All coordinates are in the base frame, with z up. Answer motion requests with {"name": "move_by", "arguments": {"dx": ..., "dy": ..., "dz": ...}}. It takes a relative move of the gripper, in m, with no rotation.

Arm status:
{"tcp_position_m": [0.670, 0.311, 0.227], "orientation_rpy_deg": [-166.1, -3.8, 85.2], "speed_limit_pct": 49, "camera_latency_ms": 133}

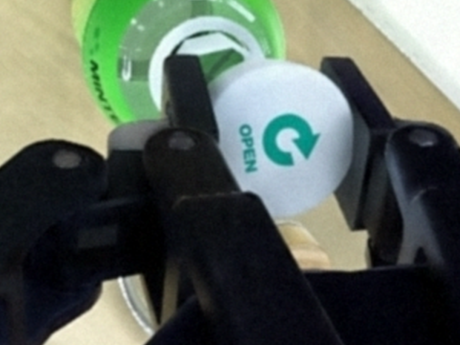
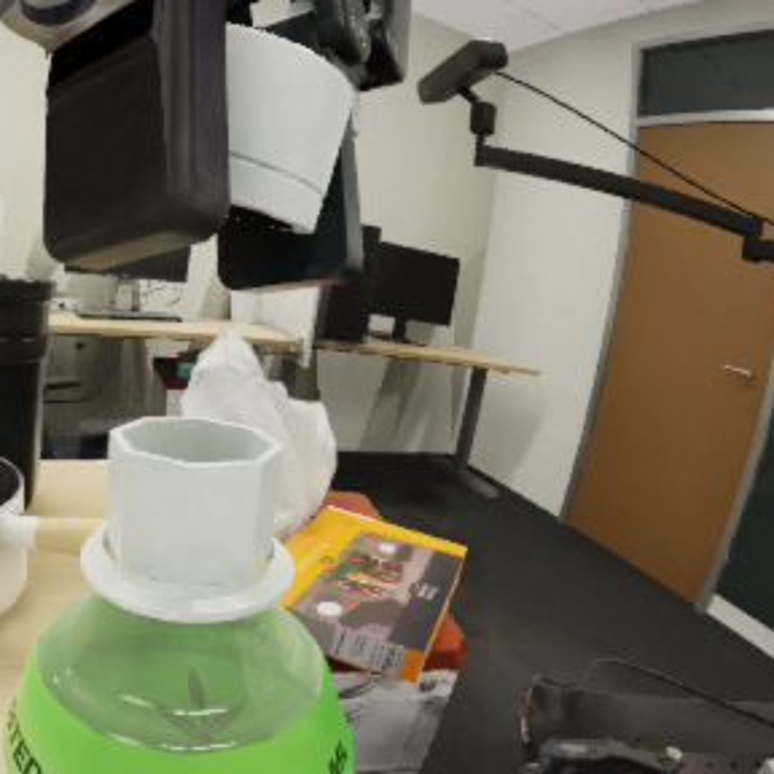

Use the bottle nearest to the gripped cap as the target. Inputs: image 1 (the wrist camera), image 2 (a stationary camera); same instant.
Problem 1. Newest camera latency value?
133 ms
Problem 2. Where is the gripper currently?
[0.670, 0.311, 0.227]
